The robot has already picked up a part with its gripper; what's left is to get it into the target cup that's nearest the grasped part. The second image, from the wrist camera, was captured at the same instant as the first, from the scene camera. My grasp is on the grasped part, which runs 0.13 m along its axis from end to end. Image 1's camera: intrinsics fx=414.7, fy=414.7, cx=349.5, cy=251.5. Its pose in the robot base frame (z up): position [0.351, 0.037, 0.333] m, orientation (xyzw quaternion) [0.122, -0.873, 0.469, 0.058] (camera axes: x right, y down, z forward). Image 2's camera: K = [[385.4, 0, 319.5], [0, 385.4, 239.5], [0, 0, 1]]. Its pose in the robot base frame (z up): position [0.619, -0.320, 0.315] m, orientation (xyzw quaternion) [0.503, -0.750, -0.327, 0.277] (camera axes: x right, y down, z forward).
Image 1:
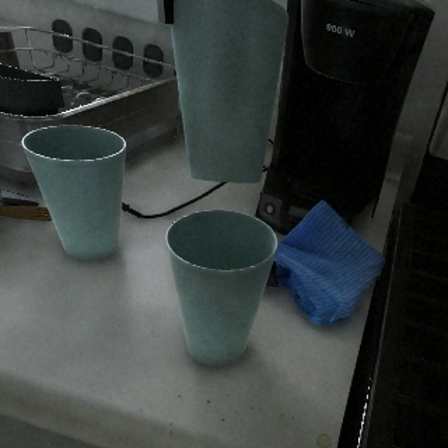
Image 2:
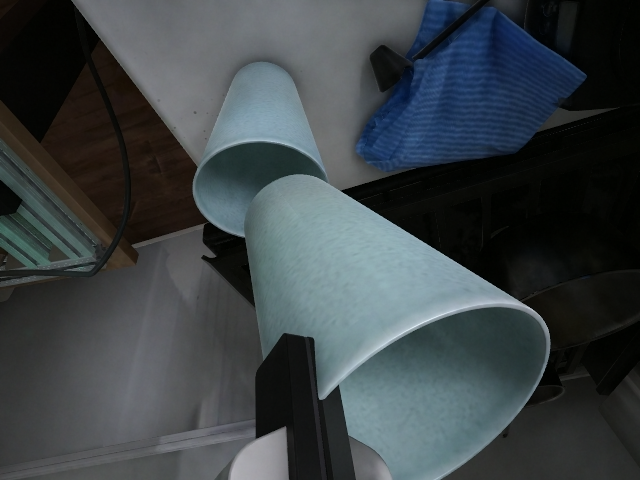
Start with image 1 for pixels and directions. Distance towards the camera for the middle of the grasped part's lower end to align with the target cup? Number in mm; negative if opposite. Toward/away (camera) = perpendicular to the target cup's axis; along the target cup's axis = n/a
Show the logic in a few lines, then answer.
Image 1: leading end at (226, 180), target cup at (224, 237)
Image 2: leading end at (293, 220), target cup at (263, 196)
Let g be the gap along the axis, d the offset away from image 1's camera, and s the offset to the right in image 1
s ≈ -1.0 mm
In image 1 it looks 47.1 mm out along the axis: 0.82 g + 0.57 d = 47.1
In image 2 it looks 12.6 mm out along the axis: 0.7 g - 0.54 d + 0.48 s = 12.6
Solving: g = 39.1 mm, d = 26.4 mm
Final answer: 26.4
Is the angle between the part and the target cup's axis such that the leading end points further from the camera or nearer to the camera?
Nearer
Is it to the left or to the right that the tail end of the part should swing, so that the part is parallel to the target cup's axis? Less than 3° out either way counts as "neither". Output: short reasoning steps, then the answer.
Leading end at (226, 180)
50 mm back along its center line: (227, 117)
If it were straight, that would be at (229, 121)
The difference has a component of 2.2 px to the left
At about 1.35 px/mm, that's 2.2 / 1.35 = 1.6 mm
Its tail end leans asin(1.6 / 50) = 2° that way, so its leading end points to the right
Final answer: neither
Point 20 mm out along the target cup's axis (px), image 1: (225, 217)
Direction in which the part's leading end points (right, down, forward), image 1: [-0.08, 0.98, 0.20]
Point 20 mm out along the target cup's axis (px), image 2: (262, 219)
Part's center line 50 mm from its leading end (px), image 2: (326, 270)
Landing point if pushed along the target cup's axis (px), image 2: (290, 174)
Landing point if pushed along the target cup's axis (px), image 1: (223, 220)
